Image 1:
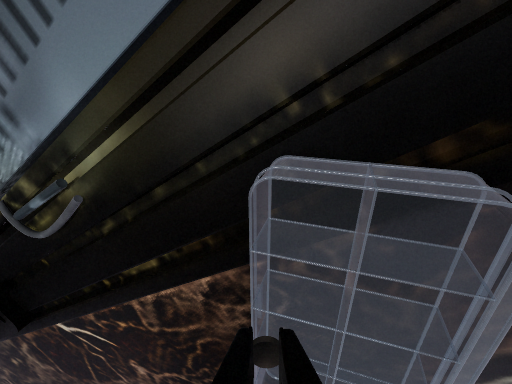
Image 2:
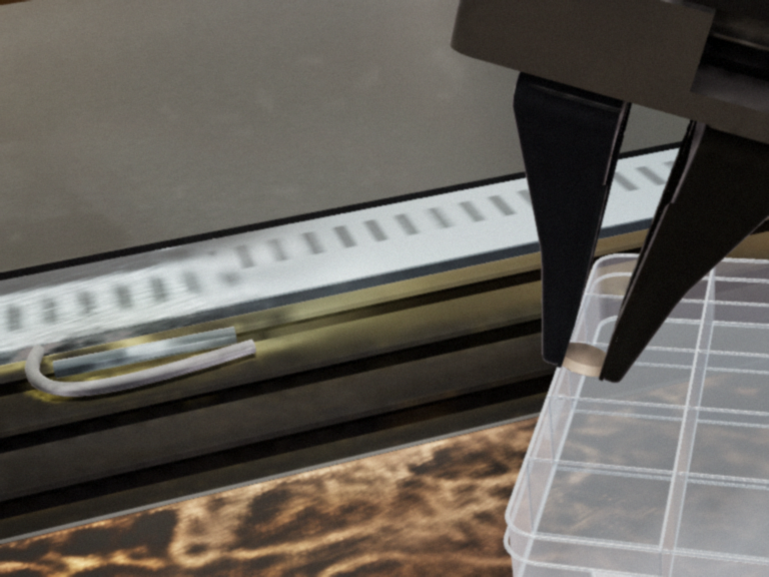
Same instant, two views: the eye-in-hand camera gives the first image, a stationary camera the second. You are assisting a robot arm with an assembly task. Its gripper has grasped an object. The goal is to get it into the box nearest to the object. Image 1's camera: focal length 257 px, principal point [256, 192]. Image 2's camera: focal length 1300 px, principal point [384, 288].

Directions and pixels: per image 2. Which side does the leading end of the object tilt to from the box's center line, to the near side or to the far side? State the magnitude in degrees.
near side, 6.9°
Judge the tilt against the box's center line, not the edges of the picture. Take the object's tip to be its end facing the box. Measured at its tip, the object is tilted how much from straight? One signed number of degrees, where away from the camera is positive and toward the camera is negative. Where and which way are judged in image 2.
-6.9°
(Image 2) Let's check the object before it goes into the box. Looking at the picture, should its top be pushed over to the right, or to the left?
Left
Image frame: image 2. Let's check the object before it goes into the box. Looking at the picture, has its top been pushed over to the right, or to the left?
Right
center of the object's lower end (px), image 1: [266, 346]
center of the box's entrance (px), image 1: [293, 343]
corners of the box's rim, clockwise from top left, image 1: [252, 308], [343, 332], [333, 377], [253, 352]
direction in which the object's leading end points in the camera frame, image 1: [0.05, -0.29, 0.96]
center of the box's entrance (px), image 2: [624, 373]
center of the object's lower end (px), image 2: [581, 368]
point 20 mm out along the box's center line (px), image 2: [622, 296]
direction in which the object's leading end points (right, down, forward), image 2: [-0.20, 0.91, 0.37]
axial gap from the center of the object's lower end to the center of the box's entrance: 2 mm
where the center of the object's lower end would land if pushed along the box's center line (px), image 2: [581, 376]
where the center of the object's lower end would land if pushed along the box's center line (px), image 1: [267, 340]
